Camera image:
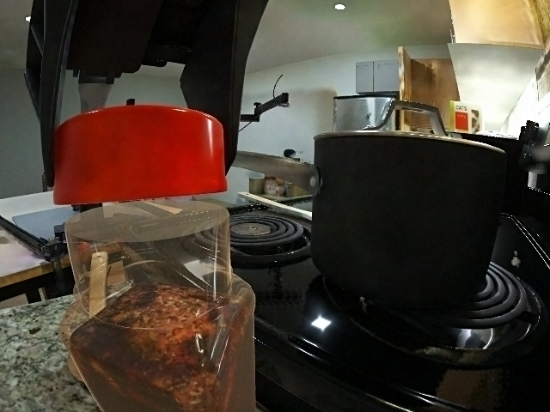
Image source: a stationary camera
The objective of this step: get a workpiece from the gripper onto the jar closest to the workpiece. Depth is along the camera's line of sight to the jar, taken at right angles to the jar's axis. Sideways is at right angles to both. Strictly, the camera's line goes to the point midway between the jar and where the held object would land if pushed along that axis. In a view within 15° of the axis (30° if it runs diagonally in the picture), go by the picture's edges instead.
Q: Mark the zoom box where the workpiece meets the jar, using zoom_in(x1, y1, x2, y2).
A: zoom_in(20, 60, 360, 400)
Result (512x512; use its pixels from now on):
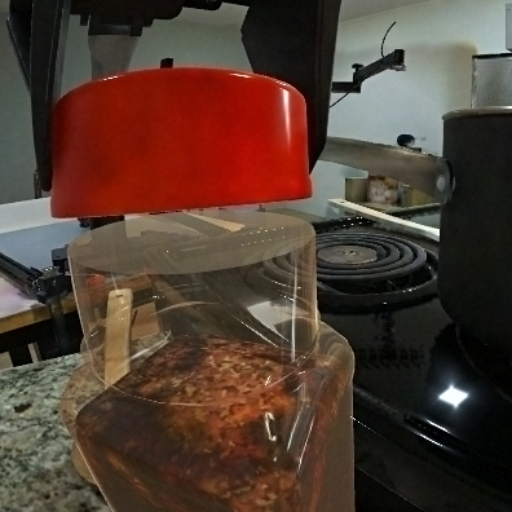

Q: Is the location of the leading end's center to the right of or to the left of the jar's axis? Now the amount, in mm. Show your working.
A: Leading end at x=182, y=206, jar at x=190, y=231
Gap along the axis ≈ 4.0 mm
Pushed straight on, it lands at x=183, y=224
Its miss has a component of 6.6 px to the left
Scale that way ≈ 4.65 px/mm
Offset = 6.6 / 4.65 = 1.4 mm
=> 1.4 mm left

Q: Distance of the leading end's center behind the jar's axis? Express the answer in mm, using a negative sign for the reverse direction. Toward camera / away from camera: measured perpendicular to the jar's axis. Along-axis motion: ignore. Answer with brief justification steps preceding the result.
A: Leading end at x=182, y=206, jar at x=190, y=231
Gap along the axis ≈ 4.0 mm
Pushed straight on, it lands at x=183, y=224
Its miss has a component of 6.6 px away from the viewer
Scale that way ≈ 1.01 px/mm
Offset = 6.6 / 1.01 = 6.5 mm
=> +6.5

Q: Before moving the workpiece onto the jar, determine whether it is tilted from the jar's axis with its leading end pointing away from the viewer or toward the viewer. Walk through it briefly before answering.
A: If it were straight, the workpiece would be seen about 81° from end-on
It's seen about 89° from end-on
Its top leans 89 - 81 = 8° away from the viewer, so its leading end points toward the viewer
=> toward

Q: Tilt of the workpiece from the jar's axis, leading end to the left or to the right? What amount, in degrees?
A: 1° right

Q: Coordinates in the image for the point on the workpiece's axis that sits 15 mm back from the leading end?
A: x=179, y=136

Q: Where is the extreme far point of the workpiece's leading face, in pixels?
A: x=183, y=203

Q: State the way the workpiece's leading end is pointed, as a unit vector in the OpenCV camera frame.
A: [0.05, 0.99, 0.09]

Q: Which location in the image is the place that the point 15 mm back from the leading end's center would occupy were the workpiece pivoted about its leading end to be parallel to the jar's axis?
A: x=180, y=135

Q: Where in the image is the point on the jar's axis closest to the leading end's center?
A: x=189, y=211
